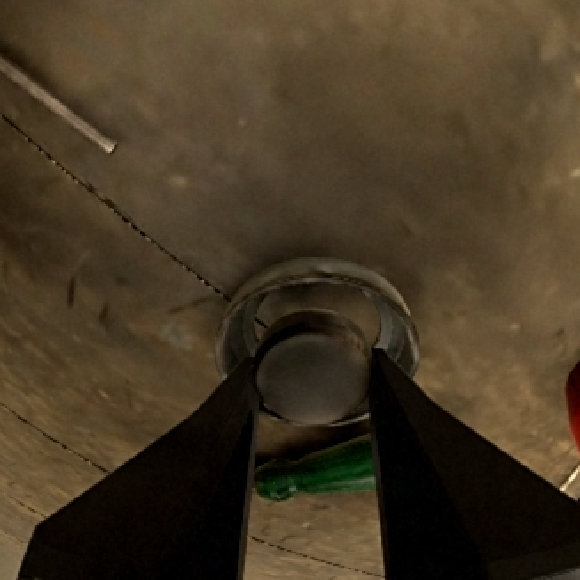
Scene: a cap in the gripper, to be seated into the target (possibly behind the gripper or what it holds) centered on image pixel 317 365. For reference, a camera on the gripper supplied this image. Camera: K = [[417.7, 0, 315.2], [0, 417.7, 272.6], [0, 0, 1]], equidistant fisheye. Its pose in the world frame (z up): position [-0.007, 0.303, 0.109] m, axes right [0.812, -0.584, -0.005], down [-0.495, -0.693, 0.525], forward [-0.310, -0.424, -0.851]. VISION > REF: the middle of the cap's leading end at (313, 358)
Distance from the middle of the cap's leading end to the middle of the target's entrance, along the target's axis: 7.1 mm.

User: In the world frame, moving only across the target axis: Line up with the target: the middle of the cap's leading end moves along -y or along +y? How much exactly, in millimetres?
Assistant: -y, 8.2 mm
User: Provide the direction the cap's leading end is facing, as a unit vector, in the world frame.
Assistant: [-0.11, -0.14, -0.98]
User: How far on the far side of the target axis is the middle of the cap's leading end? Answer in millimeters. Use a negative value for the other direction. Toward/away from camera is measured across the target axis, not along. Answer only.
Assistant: -9.3
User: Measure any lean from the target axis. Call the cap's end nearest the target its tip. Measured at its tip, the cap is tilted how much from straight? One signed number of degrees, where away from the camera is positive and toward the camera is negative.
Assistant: +10°
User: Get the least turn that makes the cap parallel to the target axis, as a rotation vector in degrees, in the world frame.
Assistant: [8, -6, 0]
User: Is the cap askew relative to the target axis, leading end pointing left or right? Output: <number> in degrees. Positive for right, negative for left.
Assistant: 0
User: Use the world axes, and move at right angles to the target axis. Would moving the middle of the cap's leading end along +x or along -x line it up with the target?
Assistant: -x
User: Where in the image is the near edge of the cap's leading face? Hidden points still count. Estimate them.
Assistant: (313, 307)
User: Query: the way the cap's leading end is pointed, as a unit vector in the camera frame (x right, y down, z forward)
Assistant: [0.00, -0.37, 0.93]
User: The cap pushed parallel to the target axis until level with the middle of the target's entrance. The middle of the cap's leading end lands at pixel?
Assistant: (313, 341)
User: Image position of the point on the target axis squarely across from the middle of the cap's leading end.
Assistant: (317, 382)
